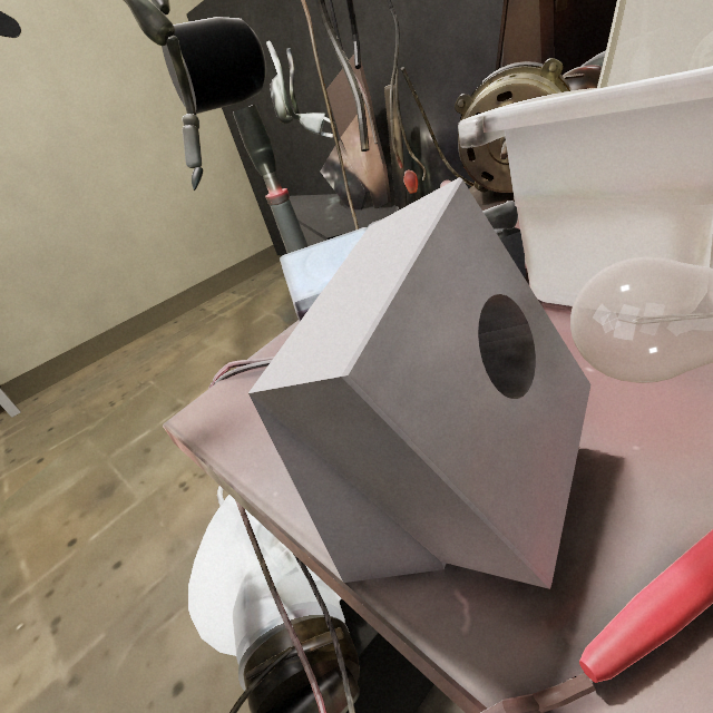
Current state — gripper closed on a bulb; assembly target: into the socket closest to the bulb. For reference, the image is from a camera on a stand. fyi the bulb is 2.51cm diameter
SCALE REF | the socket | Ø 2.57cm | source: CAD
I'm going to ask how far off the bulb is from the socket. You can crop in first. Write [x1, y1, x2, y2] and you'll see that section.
[403, 190, 713, 500]
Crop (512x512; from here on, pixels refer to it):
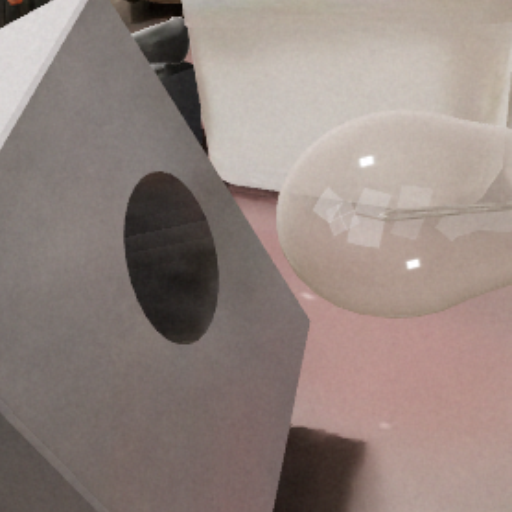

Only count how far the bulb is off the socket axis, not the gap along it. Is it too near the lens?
No

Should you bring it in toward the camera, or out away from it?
In toward the camera

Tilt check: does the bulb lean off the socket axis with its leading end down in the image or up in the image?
Up

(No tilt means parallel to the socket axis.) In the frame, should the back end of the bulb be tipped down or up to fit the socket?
up

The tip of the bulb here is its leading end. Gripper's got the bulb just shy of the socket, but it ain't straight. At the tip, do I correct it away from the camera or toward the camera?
Away

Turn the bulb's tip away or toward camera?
away
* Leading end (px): (281, 223)
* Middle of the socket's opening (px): (174, 257)
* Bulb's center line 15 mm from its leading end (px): (414, 213)
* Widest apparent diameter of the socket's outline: 175 px
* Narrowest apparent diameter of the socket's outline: 89 px
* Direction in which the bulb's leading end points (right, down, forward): [-0.72, 0.03, 0.70]
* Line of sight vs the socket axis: 61°
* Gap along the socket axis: 15 mm
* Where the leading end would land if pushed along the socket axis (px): (178, 243)
